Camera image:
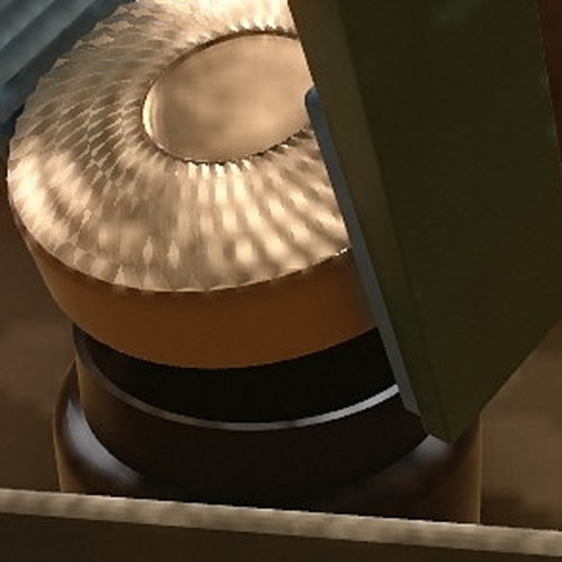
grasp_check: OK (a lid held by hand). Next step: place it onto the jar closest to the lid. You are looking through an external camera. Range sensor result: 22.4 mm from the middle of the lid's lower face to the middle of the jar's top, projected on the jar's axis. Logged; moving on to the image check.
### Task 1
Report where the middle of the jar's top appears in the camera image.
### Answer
(261, 313)

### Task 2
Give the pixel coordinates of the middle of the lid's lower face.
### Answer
(268, 185)

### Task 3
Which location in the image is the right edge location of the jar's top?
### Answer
(452, 303)

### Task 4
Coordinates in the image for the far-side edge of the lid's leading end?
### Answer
(250, 36)

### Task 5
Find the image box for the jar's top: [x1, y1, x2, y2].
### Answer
[71, 213, 453, 430]

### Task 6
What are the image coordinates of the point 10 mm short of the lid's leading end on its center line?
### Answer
(245, 120)

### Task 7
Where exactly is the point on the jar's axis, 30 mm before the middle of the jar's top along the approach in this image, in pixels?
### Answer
(249, 96)

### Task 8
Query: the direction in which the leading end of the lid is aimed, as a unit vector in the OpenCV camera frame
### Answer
[0.26, 0.65, 0.72]

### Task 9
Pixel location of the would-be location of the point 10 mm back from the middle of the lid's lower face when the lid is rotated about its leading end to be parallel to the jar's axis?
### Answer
(264, 106)

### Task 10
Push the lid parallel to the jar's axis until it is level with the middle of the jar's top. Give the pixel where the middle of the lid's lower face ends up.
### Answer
(276, 346)

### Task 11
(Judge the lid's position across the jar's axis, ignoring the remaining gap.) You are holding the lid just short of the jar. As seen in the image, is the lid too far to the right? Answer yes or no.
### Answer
Yes

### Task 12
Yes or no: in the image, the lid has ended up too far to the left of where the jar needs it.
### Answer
No

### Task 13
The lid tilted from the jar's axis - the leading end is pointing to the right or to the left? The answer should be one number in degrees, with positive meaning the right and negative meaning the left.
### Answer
+12

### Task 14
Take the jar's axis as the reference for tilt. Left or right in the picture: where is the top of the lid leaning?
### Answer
Left

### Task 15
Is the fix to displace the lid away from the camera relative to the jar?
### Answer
Yes

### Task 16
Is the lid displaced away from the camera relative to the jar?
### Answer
No

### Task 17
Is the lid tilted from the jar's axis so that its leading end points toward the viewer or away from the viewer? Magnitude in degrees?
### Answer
away, 12°

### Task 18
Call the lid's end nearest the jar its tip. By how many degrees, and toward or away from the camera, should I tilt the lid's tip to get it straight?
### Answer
12 degrees, toward the camera.
